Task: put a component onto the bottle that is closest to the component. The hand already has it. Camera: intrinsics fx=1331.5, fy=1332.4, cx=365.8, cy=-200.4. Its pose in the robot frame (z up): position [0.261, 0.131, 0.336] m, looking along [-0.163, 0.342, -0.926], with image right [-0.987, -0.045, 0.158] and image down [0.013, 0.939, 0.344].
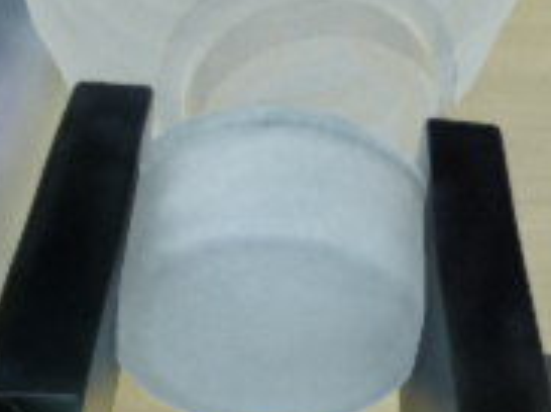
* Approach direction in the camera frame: [-0.16, -0.34, 0.93]
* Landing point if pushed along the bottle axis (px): (268, 177)
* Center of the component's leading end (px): (274, 221)
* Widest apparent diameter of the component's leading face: 325 px
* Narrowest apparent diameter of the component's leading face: 219 px

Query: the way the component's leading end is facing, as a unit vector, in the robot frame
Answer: [-0.14, -0.21, -0.97]
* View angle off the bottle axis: 36°

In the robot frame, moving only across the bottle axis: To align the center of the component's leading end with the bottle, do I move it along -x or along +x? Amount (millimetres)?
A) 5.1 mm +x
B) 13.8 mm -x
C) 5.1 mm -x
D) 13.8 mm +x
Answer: C

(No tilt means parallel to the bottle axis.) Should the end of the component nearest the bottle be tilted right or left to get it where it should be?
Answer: left

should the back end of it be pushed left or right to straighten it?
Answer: right
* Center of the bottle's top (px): (323, 156)
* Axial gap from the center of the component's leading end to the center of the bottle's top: 6.4 mm
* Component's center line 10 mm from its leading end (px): (267, 318)
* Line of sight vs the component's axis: 50°
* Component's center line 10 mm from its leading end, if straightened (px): (286, 299)
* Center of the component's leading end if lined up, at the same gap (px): (332, 199)

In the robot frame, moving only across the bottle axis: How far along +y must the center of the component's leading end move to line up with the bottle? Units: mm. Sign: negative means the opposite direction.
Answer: -2.0
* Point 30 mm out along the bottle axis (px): (375, 400)

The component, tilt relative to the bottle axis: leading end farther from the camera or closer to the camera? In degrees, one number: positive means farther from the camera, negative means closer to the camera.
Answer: -11

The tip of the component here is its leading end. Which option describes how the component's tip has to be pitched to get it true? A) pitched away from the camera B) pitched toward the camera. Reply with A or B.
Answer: A

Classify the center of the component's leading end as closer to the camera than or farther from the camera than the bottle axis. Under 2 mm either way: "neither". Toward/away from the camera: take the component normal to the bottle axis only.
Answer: neither

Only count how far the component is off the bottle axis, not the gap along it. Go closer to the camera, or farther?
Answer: Closer.
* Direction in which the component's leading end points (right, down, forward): [0.00, -0.53, 0.85]
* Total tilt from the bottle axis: 15°
